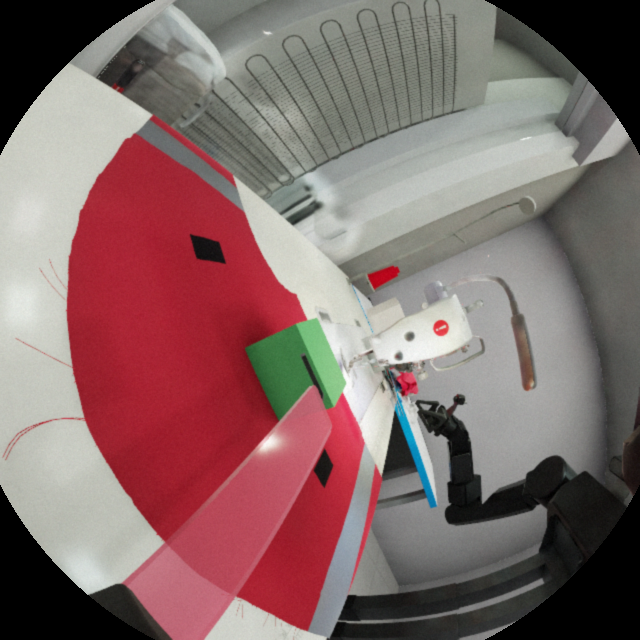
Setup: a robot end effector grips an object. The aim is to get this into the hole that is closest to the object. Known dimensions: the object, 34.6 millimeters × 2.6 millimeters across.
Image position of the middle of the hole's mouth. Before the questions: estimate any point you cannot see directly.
(313, 377)

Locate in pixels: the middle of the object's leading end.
(323, 407)

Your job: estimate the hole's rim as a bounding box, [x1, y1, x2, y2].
[301, 355, 322, 398]

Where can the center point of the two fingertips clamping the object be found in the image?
(159, 630)

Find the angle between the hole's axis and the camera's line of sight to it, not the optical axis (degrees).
25°

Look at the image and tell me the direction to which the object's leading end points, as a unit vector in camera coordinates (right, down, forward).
[0.30, -0.17, 0.94]

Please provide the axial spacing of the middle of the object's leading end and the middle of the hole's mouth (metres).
0.028 m

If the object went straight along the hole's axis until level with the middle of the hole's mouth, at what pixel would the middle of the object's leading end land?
(333, 391)

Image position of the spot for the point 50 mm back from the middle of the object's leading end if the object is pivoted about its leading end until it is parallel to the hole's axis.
(294, 451)

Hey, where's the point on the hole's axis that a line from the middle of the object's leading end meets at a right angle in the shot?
(299, 391)

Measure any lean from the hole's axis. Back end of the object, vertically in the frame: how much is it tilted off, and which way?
5°, down

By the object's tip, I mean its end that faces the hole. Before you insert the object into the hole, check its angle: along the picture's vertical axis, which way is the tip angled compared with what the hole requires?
Up

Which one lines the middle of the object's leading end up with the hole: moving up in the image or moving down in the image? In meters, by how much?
Up, 0.009 m

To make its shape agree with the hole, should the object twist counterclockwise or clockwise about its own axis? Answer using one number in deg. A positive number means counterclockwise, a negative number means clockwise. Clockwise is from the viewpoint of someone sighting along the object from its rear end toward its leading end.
5

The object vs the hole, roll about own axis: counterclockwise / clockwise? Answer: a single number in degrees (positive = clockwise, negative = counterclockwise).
5

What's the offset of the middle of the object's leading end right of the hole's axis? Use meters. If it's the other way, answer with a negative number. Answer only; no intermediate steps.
0.015

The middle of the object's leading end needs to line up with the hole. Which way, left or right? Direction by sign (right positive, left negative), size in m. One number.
-0.015
